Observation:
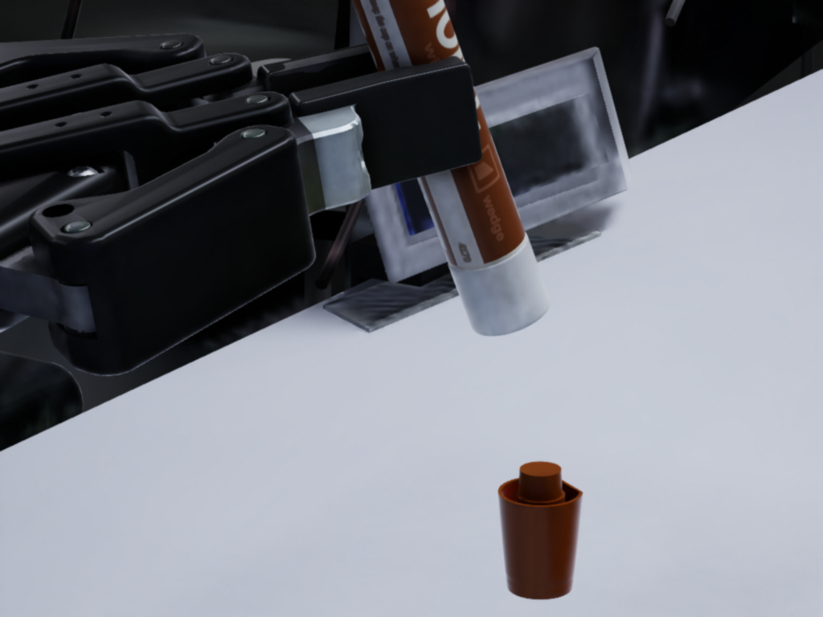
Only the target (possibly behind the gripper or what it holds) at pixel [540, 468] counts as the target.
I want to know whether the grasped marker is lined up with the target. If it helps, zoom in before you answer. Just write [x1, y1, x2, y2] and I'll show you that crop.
[350, 130, 740, 520]
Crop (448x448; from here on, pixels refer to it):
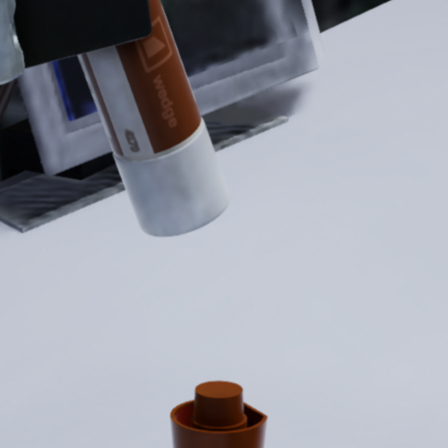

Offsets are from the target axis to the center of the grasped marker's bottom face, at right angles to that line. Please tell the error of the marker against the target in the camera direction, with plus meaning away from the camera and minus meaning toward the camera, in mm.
-6.3 mm

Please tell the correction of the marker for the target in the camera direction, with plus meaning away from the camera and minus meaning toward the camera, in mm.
+6.3 mm

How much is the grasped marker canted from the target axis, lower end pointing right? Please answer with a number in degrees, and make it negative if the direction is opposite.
18

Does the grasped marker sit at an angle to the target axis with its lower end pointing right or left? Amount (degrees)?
Right, 18°

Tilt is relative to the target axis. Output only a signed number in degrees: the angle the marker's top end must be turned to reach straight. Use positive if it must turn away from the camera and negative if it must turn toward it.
11
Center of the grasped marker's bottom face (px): [184, 211]
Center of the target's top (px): [218, 389]
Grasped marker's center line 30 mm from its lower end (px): [134, 72]
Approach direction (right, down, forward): [0.01, 0.95, 0.30]
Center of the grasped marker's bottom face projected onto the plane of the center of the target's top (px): [184, 400]
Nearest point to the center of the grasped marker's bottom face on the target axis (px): [220, 201]
